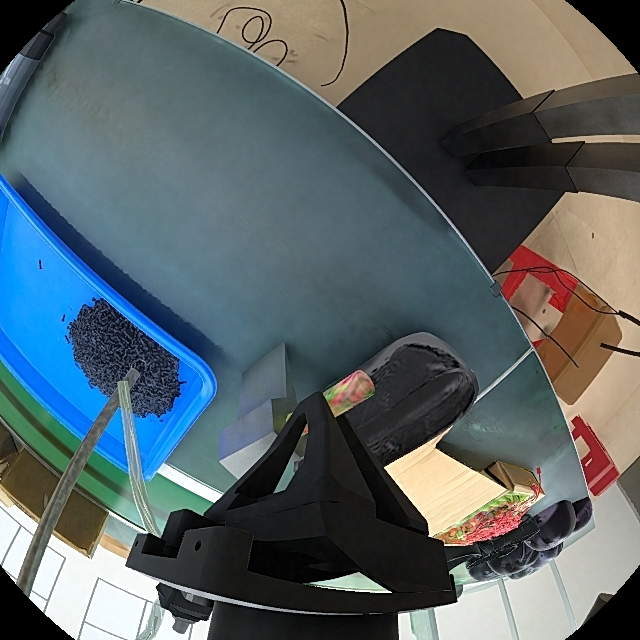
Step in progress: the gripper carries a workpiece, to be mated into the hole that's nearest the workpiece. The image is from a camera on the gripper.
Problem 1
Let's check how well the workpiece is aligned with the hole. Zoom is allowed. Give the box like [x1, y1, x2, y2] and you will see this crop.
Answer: [250, 330, 390, 470]
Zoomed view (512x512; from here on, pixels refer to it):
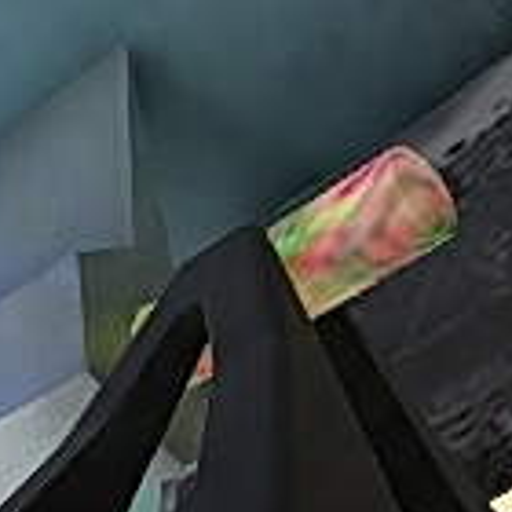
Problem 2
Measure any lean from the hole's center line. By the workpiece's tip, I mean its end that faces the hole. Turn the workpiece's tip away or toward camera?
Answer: toward
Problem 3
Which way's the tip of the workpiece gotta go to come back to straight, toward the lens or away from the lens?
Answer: Toward
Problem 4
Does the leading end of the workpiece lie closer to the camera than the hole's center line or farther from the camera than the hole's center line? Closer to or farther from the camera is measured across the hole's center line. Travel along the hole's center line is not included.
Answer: Closer
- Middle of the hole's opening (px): (167, 348)
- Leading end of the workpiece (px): (161, 351)
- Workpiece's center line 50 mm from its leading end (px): (429, 187)
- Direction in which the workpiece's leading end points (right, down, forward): [-0.73, 0.59, 0.35]
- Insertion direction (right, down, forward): [-0.76, 0.59, 0.28]
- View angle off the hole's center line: 57°
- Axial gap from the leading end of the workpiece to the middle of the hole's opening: 1.6 mm
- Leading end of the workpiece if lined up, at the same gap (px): (175, 344)
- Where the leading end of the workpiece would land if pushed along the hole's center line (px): (153, 355)
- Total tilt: 4°
